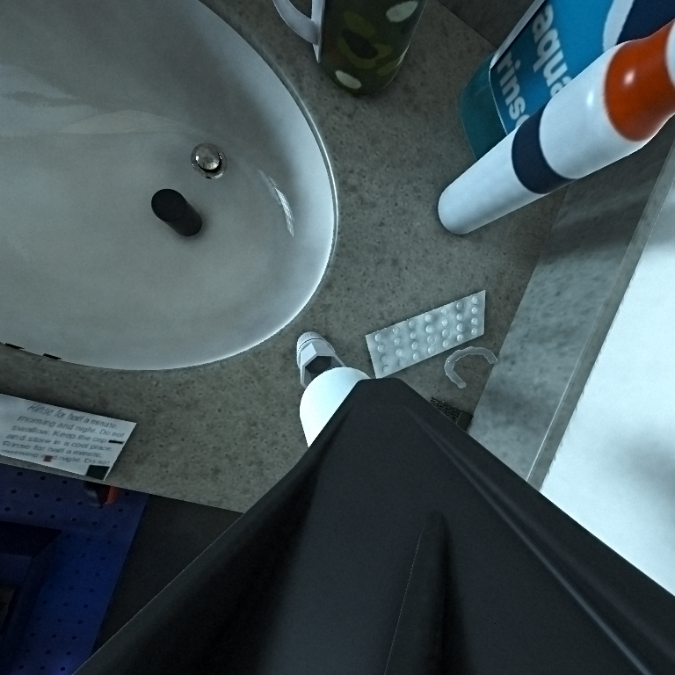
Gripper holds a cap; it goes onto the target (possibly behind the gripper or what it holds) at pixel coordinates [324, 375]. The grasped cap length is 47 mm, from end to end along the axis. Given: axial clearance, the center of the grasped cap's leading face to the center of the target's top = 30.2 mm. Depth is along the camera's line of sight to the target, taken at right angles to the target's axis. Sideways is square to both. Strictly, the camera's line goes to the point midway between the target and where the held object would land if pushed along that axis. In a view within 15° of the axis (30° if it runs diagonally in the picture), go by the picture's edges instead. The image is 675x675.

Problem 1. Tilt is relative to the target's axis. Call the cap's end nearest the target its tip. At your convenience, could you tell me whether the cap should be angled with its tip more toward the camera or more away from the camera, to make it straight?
Away
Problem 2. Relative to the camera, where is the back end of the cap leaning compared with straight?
Away from the camera
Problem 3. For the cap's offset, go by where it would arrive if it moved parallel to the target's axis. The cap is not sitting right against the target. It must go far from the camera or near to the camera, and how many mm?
Near to the camera, by 3 mm.
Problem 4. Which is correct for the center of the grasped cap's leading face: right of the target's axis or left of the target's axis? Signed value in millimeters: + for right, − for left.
1
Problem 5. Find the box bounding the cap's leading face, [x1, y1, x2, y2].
[299, 365, 372, 435]
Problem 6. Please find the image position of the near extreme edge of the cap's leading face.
(324, 370)
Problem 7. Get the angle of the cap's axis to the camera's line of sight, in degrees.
36°
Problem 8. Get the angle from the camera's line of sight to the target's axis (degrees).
17°
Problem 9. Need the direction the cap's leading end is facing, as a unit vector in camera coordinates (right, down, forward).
[-0.32, -0.25, 0.92]
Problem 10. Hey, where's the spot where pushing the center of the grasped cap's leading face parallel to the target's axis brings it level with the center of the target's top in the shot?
(327, 379)
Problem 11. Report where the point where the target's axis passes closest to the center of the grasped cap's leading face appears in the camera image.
(333, 396)
